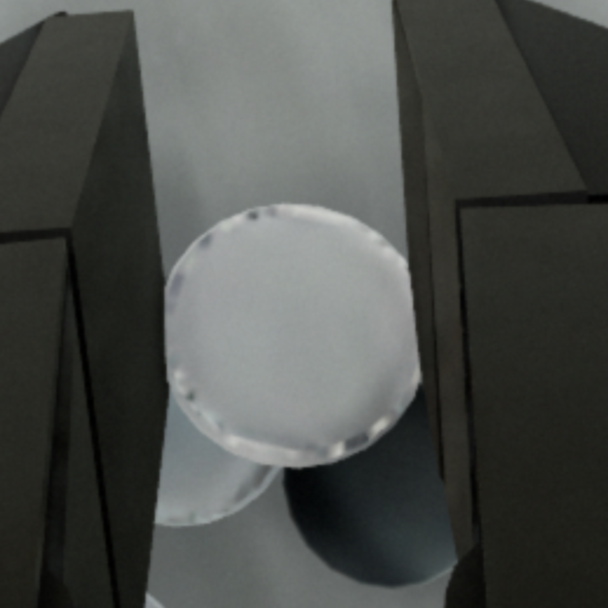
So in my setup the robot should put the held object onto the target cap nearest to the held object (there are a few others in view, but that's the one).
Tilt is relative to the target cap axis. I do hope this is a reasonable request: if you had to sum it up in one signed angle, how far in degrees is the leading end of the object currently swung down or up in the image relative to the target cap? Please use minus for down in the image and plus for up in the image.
-23.4°
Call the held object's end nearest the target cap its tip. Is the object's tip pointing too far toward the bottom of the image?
Yes
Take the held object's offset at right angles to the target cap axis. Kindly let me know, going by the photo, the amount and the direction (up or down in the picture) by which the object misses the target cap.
Up, 5.3 mm
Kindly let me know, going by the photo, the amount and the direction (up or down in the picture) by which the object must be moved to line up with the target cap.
Down, 5.3 mm
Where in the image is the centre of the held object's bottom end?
(291, 335)
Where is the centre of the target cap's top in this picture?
(174, 400)
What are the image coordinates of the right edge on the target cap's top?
(298, 401)
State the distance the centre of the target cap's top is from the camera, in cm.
12.8 cm
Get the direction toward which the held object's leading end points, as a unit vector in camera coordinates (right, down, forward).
[0.08, 0.54, 0.84]
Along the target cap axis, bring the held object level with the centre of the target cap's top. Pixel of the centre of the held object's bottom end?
(299, 331)
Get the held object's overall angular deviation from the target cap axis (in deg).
23.7°
